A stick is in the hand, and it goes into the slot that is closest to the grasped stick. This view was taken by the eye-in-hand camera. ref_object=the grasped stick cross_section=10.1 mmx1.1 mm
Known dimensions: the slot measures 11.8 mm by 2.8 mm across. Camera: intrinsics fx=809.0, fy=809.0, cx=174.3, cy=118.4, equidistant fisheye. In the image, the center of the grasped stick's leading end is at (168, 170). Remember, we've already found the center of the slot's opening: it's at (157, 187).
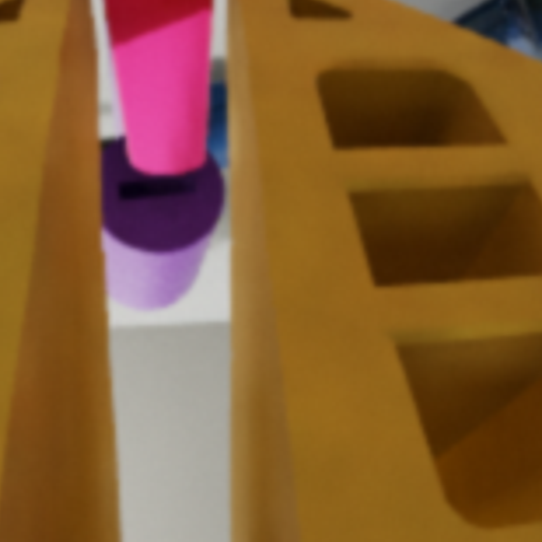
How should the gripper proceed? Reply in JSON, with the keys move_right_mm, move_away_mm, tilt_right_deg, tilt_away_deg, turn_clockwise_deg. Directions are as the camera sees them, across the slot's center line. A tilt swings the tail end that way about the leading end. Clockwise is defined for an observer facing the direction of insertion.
{"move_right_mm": -1.1, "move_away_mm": 1.5, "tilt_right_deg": 5, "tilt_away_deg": 2, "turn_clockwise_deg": -6}
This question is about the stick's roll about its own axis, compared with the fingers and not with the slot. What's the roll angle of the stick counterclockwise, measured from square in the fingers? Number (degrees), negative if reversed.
1
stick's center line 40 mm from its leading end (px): (159, 13)
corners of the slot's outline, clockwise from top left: (117, 183), (194, 175), (196, 192), (120, 200)
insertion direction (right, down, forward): [-0.08, 0.45, 0.89]
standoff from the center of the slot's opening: 10.9 mm
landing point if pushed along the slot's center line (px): (163, 198)
